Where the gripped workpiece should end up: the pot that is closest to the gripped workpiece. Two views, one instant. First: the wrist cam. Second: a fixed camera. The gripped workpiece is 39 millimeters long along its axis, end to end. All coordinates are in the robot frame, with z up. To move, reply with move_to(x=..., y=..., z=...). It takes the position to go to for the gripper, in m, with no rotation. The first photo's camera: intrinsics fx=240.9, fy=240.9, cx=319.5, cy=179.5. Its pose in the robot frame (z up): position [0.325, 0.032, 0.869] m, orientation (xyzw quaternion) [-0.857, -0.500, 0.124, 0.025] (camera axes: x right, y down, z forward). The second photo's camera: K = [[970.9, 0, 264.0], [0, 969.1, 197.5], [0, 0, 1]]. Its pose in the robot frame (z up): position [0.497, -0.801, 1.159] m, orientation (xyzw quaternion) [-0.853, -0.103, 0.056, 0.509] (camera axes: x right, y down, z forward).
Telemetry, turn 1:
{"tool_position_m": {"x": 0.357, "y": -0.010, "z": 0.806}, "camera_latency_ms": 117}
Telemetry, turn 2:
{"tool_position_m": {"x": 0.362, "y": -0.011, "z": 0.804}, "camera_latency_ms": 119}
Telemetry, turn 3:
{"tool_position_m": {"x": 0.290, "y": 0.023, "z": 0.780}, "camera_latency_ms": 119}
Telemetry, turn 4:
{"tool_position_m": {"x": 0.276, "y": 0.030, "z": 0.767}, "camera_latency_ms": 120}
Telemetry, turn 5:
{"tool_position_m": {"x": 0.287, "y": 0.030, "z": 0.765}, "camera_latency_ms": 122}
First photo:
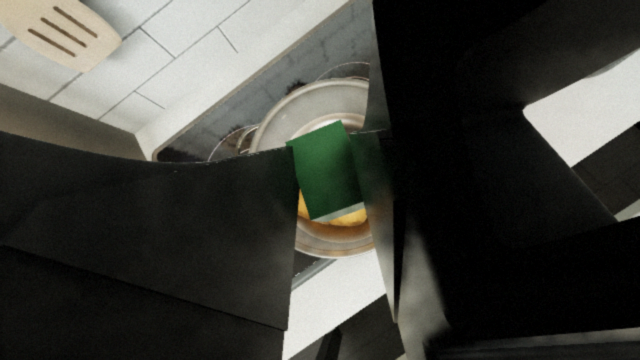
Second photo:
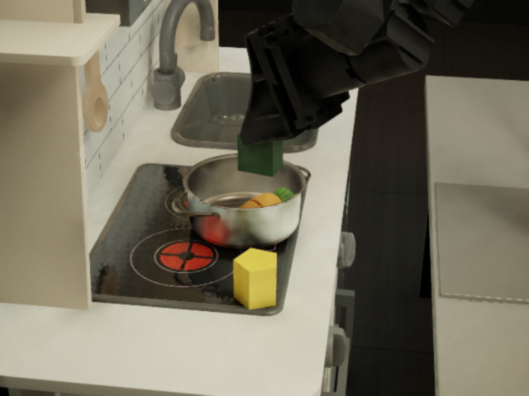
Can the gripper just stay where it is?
move_to(x=0.287, y=0.030, z=0.765)
